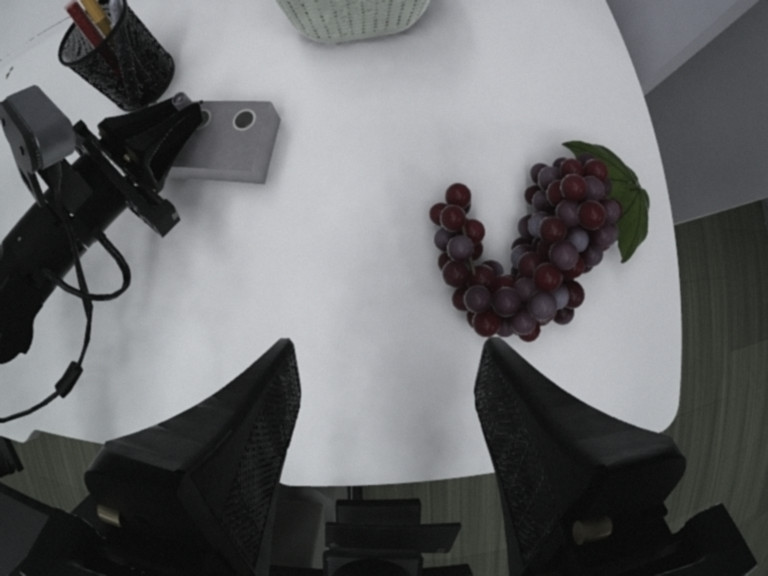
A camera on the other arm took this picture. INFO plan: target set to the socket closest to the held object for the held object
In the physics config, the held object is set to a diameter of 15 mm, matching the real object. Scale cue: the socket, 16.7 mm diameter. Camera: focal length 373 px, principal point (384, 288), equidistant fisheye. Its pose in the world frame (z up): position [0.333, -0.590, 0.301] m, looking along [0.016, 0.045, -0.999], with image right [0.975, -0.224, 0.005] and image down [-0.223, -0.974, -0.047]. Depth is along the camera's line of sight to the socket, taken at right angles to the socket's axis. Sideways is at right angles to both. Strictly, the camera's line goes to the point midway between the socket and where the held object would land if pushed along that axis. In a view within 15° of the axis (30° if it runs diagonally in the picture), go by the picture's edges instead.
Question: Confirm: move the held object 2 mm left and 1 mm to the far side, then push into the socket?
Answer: Not yet. That move goes the wrong way. Shift the held object 2 mm right and 1 mm to the far side. Then slide it straight in.
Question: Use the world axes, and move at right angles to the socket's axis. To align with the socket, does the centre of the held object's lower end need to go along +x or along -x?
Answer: +x
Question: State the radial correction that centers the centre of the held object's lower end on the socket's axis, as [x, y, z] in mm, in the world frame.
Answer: [1.6, 1.8, 0.0]
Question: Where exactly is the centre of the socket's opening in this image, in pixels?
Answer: (200, 119)
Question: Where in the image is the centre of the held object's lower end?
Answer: (196, 118)
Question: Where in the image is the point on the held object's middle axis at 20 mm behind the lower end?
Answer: (187, 108)
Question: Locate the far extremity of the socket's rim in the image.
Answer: (195, 114)
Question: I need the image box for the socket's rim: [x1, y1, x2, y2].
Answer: [192, 111, 209, 127]
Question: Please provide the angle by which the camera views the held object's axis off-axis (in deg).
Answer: 40
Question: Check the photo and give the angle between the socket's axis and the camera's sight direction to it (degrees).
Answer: 40
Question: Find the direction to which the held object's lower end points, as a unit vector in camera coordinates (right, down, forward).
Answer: [-0.03, 0.06, 1.00]
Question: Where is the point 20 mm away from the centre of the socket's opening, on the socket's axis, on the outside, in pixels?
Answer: (190, 108)
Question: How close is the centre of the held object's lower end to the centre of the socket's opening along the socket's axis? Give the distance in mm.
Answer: 5 mm
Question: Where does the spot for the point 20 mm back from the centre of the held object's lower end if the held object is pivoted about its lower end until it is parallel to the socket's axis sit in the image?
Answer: (186, 108)
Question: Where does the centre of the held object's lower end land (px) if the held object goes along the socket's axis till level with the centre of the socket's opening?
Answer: (199, 121)
